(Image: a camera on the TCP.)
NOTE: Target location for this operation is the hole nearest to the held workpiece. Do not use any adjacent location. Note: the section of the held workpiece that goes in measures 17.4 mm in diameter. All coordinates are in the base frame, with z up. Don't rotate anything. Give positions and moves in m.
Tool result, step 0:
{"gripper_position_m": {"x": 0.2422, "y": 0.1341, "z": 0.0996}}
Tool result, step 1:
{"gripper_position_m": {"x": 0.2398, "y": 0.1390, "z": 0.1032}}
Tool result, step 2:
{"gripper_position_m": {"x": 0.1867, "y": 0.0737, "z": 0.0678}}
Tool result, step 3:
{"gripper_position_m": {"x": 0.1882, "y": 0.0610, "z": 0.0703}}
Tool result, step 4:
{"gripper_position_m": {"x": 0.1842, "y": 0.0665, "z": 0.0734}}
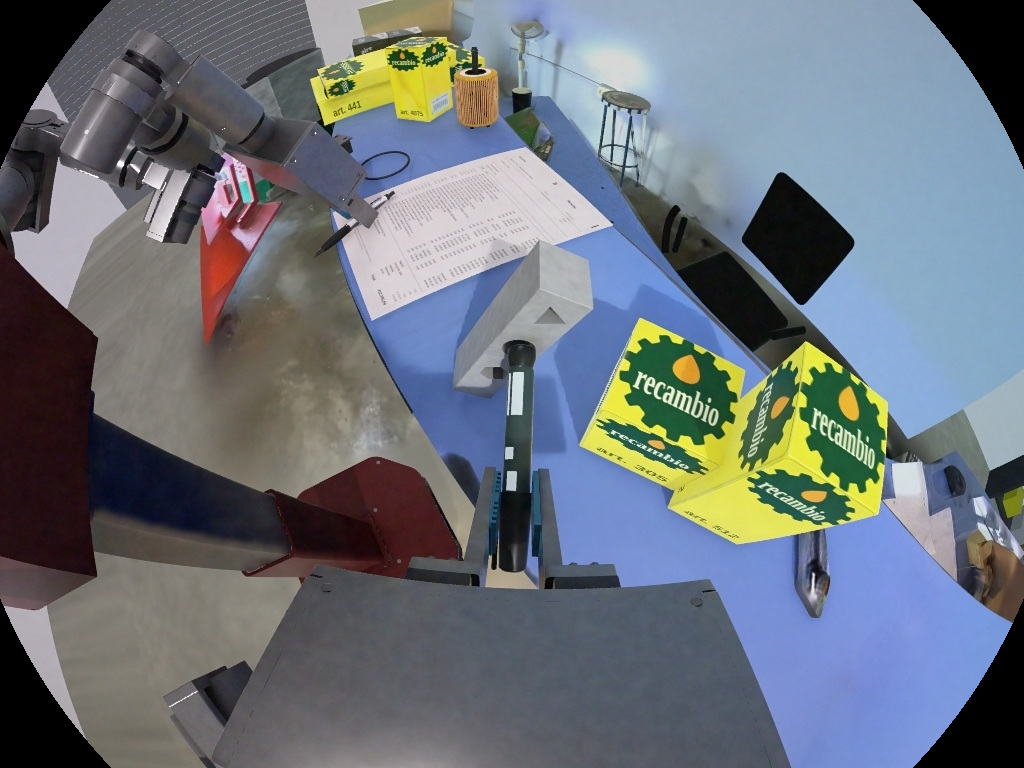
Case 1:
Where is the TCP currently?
{"x": 0.1842, "y": 0.0665, "z": 0.0734}
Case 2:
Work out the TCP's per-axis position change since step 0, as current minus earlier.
{"x": -0.0580, "y": -0.0676, "z": -0.0262}
